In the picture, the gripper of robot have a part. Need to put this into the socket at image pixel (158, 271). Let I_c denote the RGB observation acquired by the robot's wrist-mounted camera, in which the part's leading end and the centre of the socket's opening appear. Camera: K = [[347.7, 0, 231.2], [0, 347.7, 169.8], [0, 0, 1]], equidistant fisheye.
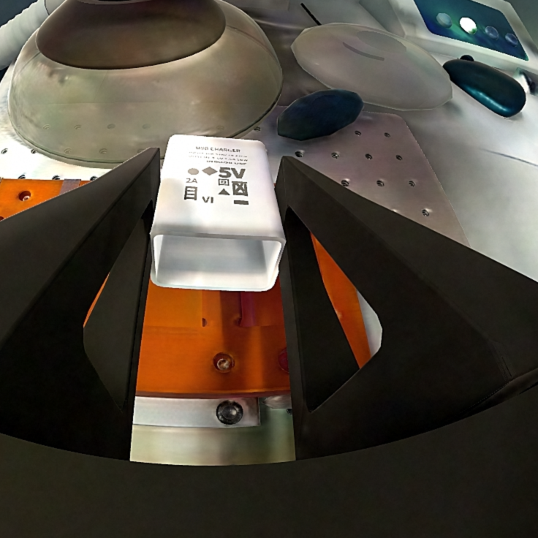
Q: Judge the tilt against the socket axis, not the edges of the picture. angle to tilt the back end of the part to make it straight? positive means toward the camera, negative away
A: +9°

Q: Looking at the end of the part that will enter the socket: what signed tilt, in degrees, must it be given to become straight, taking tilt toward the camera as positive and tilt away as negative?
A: -9°

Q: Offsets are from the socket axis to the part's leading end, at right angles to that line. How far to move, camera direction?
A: 4.0 mm away from the camera.

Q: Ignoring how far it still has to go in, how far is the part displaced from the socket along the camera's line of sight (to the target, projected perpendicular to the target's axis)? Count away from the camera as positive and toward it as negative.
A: -4.0 mm

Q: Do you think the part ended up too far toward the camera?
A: Yes

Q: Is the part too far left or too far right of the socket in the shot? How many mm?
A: Right, 20.6 mm

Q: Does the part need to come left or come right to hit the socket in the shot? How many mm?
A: Left, 20.6 mm

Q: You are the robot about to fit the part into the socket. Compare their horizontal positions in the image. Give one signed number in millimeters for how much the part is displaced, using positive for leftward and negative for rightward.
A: -20.6 mm

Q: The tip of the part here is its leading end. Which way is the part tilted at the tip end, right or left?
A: Left

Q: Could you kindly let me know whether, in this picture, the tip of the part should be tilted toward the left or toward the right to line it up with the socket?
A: The tip should be tilted toward the right.
